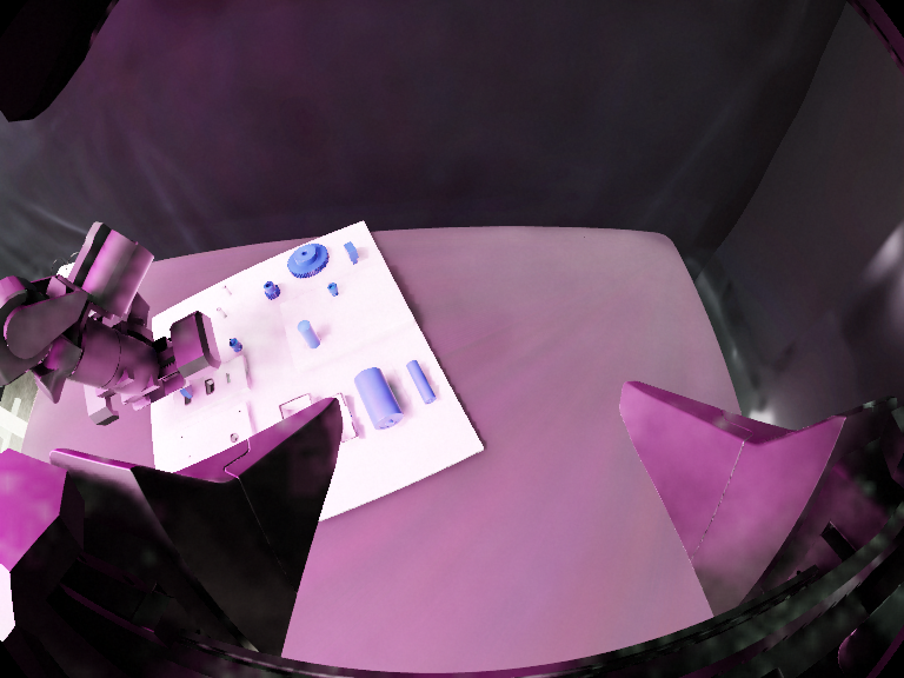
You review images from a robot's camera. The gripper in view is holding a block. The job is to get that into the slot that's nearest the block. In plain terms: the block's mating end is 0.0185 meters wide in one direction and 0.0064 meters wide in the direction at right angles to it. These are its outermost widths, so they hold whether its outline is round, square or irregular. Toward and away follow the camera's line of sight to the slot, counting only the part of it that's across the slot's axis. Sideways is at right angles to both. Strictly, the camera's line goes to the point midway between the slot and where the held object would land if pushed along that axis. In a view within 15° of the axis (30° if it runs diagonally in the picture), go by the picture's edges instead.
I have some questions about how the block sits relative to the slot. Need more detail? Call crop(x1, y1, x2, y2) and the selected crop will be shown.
crop(150, 320, 270, 440)
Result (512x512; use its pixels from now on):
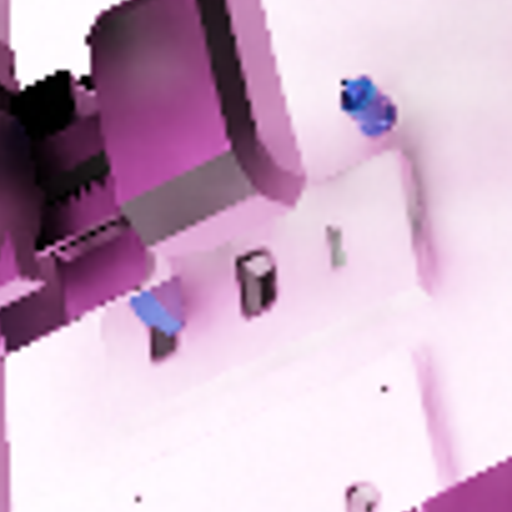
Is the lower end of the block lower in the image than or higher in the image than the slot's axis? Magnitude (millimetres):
7.4 mm higher
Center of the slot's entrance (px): [162, 327]
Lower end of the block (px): [175, 306]
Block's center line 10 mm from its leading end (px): [156, 291]
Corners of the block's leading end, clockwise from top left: [165, 285], [180, 277], [185, 328], [169, 336]
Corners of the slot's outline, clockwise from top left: [151, 304], [169, 295], [174, 350], [155, 359]
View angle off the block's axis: 47 degrees
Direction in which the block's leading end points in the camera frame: [0.04, 0.54, 0.84]
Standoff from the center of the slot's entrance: 1.2 mm
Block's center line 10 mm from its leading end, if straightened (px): [156, 292]
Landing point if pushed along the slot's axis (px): [177, 308]
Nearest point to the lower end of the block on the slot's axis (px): [160, 325]
